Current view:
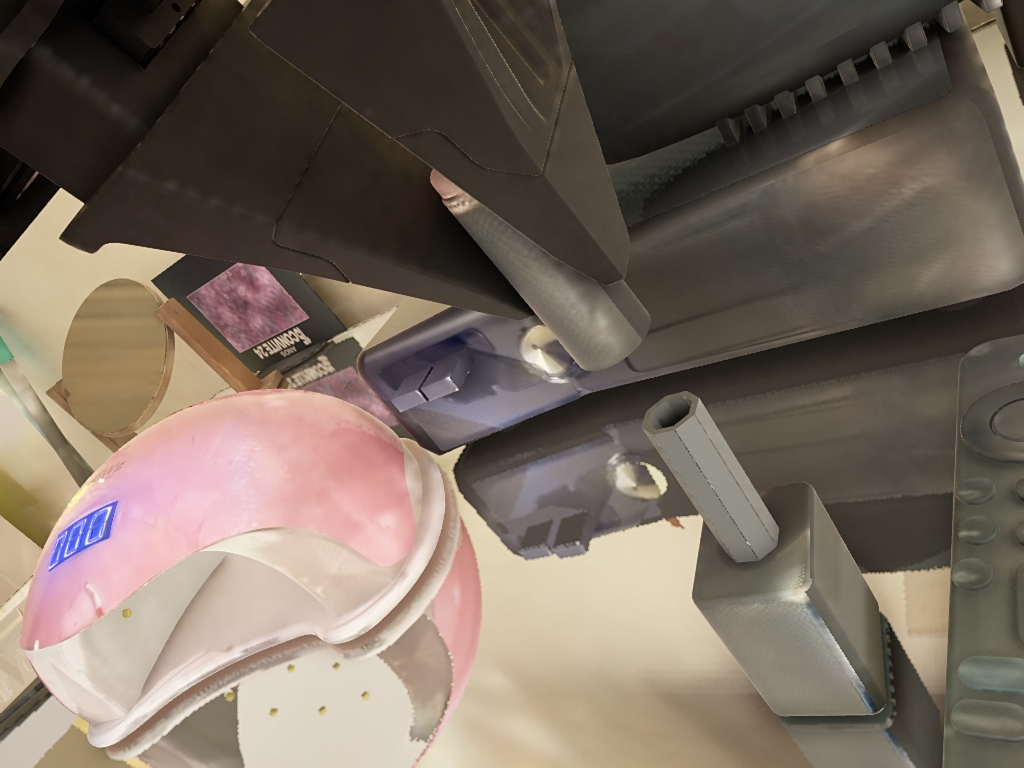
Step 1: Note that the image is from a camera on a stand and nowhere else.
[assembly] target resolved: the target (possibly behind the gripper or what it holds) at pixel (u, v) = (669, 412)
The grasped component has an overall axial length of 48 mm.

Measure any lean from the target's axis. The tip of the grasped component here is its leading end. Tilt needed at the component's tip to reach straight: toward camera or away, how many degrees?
Toward, 5.9°
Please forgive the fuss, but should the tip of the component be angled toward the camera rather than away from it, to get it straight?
Yes
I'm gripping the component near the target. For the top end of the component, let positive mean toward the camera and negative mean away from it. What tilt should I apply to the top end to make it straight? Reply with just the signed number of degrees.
-5.9
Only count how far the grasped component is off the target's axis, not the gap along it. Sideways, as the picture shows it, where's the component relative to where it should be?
Too far left
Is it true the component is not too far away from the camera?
No
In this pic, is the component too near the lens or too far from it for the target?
Too far
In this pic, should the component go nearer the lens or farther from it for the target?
Nearer
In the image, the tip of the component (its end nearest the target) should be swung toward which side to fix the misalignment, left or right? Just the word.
left
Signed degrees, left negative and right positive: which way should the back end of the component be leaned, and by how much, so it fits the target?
+4.8°
